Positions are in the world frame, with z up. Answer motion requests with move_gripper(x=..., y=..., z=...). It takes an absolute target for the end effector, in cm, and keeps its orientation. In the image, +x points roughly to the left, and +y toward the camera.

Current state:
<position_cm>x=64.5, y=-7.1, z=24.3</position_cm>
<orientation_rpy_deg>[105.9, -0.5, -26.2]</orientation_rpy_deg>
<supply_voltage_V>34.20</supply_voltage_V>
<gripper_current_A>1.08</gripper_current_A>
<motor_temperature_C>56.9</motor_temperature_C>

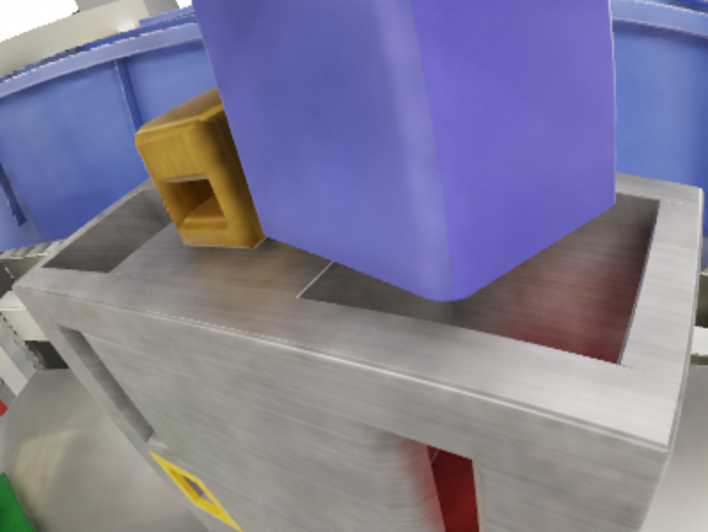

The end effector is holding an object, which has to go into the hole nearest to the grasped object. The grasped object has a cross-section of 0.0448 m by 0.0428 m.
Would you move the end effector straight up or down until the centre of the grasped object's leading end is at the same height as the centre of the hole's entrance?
move_gripper(x=64.5, y=-7.1, z=23.9)

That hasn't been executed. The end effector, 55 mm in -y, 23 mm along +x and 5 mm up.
move_gripper(x=66.8, y=-12.6, z=24.8)
